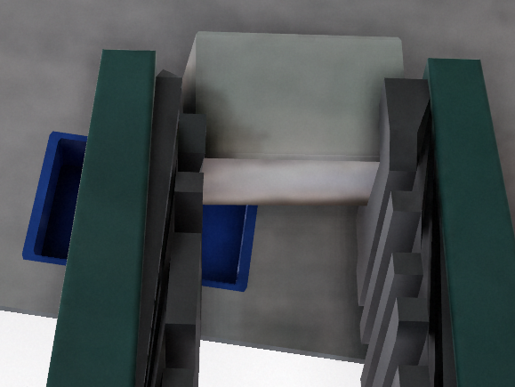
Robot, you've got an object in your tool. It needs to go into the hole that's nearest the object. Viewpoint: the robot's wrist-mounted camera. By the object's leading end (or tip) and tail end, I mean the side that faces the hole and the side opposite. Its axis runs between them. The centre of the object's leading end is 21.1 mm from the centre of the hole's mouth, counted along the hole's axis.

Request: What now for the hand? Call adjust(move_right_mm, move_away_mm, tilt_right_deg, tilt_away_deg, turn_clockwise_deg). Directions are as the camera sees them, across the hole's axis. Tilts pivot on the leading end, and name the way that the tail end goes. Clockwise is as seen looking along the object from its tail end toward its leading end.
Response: adjust(-11.9, 1.5, 1, 3, 8)
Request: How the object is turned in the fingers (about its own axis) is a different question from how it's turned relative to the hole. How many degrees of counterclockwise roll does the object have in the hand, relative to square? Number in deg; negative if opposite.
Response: +2
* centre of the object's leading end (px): (285, 145)
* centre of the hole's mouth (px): (145, 209)
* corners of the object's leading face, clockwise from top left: (179, 85), (387, 88), (396, 206), (177, 205)
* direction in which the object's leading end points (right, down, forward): [-0.07, 0.50, 0.86]
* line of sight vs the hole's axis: 23 degrees
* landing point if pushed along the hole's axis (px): (263, 239)
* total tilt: 3 degrees
